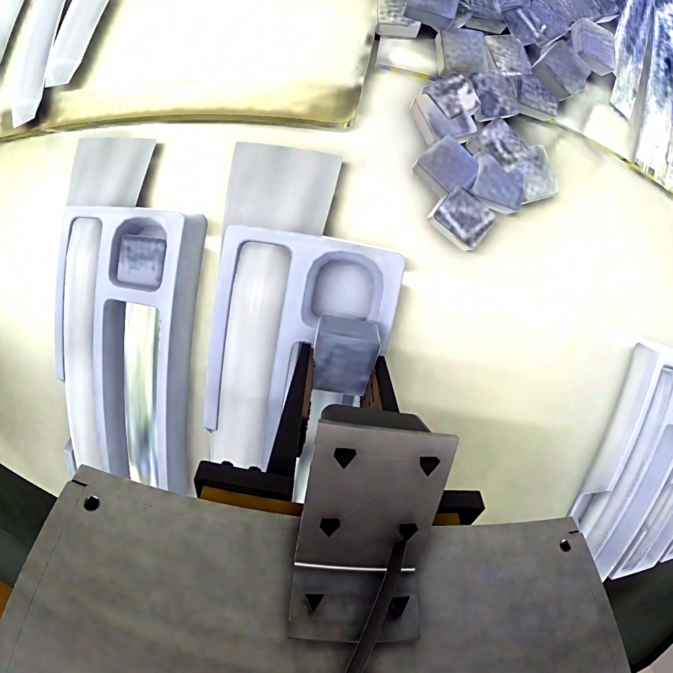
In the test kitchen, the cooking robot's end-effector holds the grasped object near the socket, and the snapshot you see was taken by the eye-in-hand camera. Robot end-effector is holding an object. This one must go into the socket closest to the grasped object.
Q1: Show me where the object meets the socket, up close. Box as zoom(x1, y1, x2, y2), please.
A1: zoom(190, 220, 440, 470)
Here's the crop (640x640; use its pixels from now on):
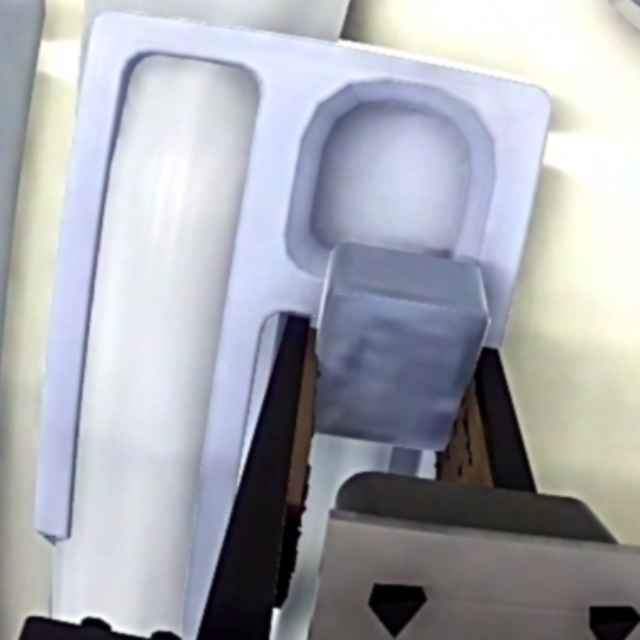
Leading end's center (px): [392, 321]
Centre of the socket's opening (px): [392, 197]
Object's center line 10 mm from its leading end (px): [392, 352]
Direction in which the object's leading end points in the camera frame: [0.01, -0.53, 0.85]
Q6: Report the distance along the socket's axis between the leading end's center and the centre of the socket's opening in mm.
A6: Hard to tell when looking along the axis: roughly 0 to 13 mm. A side view would help.
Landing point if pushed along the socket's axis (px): [391, 313]
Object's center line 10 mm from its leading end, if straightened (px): [392, 334]
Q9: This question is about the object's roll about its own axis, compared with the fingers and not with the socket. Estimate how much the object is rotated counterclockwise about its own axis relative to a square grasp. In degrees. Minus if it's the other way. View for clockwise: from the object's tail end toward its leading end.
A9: -0.4
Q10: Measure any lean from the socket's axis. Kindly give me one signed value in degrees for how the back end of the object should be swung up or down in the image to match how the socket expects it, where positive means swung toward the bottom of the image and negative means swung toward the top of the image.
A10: -20.5°
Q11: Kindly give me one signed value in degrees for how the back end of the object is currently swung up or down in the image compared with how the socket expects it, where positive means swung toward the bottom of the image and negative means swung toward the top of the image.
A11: +20.5°
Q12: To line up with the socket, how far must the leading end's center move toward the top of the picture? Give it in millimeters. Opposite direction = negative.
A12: 23
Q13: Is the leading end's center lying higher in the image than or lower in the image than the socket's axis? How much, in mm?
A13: 23 mm lower
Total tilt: 20.5°
